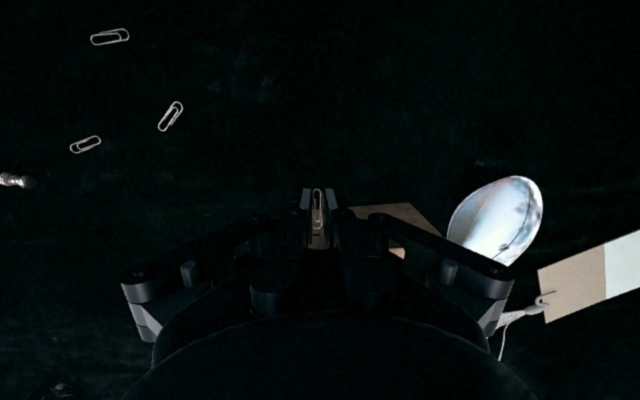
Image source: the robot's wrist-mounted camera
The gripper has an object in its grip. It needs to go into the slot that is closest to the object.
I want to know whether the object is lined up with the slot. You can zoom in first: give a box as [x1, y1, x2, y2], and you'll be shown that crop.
[270, 160, 370, 260]
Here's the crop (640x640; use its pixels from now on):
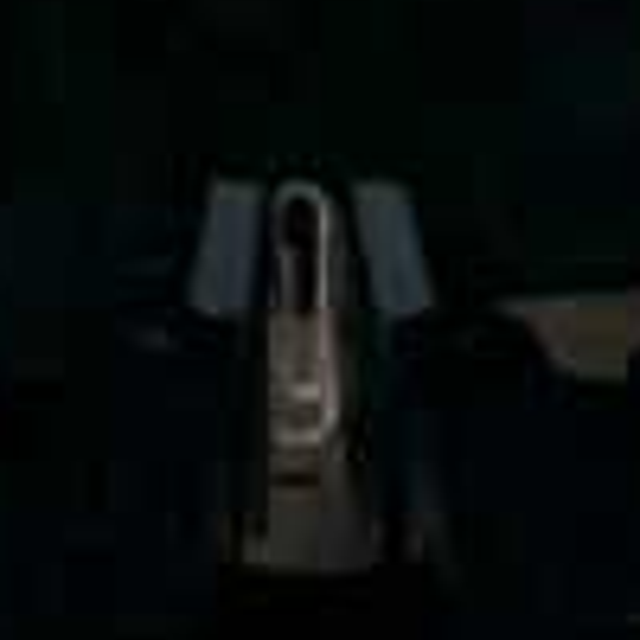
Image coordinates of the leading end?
(298, 443)
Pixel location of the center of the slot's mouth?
(269, 480)
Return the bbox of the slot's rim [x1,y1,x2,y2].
[224, 471, 315, 489]
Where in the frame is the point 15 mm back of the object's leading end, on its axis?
(302, 311)
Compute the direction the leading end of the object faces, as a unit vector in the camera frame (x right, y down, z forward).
[-0.03, 0.98, 0.17]
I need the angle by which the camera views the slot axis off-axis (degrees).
62
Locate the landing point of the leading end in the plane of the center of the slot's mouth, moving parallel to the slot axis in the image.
(301, 481)
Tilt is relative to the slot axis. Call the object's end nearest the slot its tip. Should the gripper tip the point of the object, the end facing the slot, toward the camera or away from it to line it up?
Away from it
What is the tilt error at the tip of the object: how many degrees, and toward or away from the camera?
10° toward the camera
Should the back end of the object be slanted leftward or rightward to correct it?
It should be slanted leftward.
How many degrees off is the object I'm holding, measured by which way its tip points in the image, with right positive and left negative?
-7°
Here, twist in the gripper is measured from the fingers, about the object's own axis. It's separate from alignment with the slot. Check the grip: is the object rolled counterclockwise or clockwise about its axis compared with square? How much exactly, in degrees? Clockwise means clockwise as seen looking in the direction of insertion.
Unclear from this view: probably between 31° clockwise and 8° counterclockwise. I'd look again from closer, or from another side.
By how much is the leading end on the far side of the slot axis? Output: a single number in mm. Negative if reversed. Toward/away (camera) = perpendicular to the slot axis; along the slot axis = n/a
-1.1
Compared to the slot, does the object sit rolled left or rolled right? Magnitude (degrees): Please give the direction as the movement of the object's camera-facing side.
Can't tell exactly from this view: probably between 17° left and 22° right. A closer look or another angle would help.
